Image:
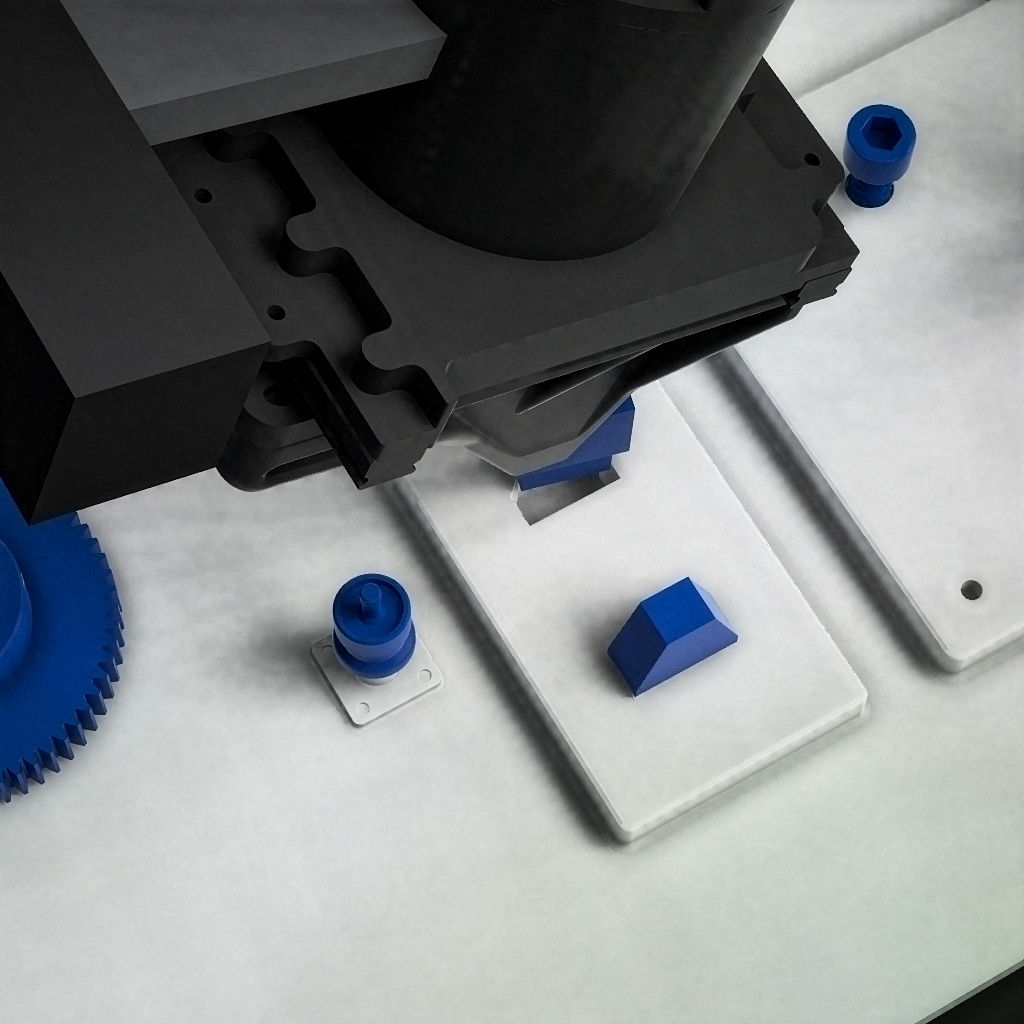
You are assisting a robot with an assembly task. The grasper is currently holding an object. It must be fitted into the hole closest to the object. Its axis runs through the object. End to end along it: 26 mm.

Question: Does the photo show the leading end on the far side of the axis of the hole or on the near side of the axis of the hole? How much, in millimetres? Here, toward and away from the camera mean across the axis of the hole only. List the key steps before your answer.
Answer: Leading end at (559,460), hole at (560,479)
Gap along the axis ≈ 0.5 mm
Pushed straight in, it lands at (559,462)
Its miss has a component of 17.0 px to the far side
Scale that way ≈ 5.09 px/mm
Offset = 17.0 / 5.09 = 3.3 mm
Answer: 3.3 mm to the far side
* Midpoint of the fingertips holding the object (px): (515,434)
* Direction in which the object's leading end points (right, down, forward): [-0.03, 0.42, 0.91]
